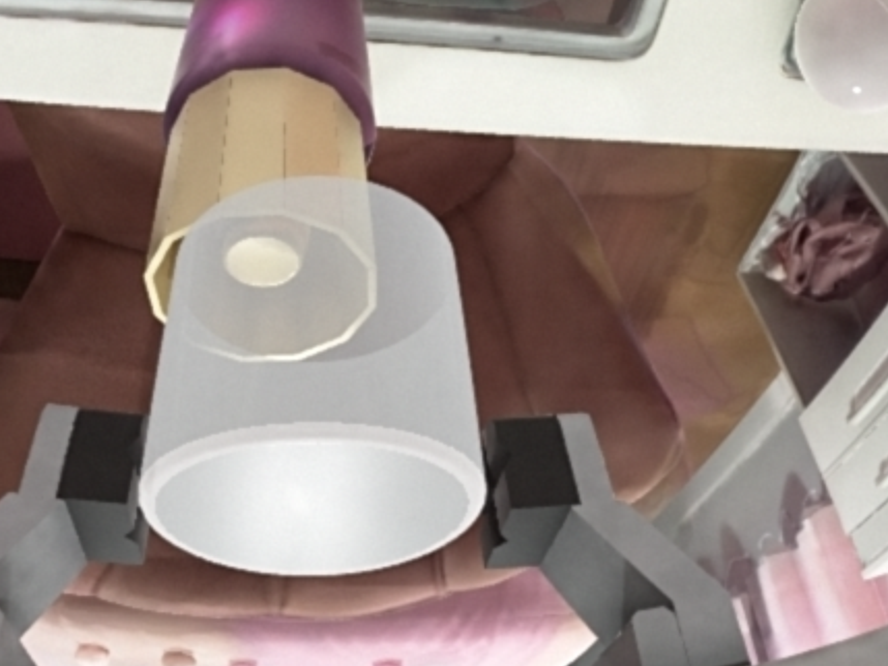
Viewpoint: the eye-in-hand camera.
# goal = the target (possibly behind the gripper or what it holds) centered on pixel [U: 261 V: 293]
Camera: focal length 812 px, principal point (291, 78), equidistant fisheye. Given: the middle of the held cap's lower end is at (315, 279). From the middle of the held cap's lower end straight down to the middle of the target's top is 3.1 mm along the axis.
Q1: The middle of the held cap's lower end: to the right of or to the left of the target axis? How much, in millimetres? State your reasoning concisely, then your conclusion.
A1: Leading end at (315, 279), target at (261, 293)
Gap along the axis ≈ 3.1 mm
Pushed straight on, it lands at (315, 266)
Its miss has a component of 53.8 px to the right
Scale that way ≈ 5.55 px/mm
Offset = 53.8 / 5.55 = 9.7 mm
So: Right, 9.7 mm

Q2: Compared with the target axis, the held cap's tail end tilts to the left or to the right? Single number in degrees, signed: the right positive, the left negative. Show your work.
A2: Leading end at (315, 279)
30 mm back along its center line: (316, 425)
If it were straight, that would be at (319, 424)
The difference has a component of 3.4 px to the left
At about 6.69 px/mm, that's 3.4 / 6.69 = 0.5 mm
Its tail end leans asin(0.5 / 30) = 1° that way, so its leading end points to the right
So: -1

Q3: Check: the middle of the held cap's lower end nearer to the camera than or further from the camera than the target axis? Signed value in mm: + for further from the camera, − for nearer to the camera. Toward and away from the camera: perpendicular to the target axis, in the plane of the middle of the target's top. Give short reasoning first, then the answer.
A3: Leading end at (315, 279), target at (261, 293)
Gap along the axis ≈ 3.1 mm
Pushed straight on, it lands at (315, 266)
Its miss has a component of 27.0 px nearer to the camera
Scale that way ≈ 3.69 px/mm
Offset = 27.0 / 3.69 = 7.3 mm
So: -7.3

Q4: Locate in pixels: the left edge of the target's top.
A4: (144, 291)

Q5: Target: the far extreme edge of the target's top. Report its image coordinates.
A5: (263, 362)
